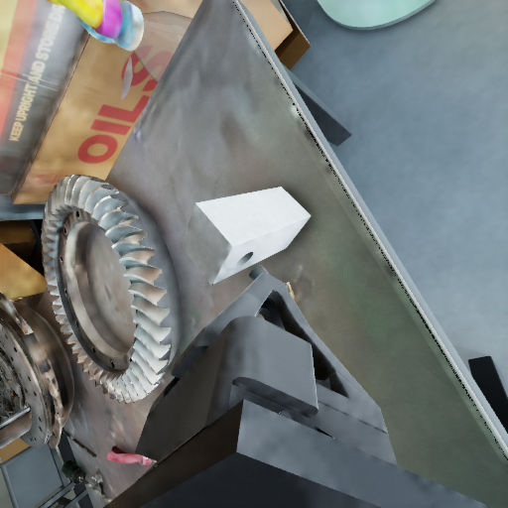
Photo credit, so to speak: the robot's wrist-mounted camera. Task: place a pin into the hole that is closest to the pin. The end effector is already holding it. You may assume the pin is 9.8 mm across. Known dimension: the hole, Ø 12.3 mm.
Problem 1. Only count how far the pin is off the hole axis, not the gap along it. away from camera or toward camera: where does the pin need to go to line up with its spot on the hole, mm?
toward camera, 9.9 mm
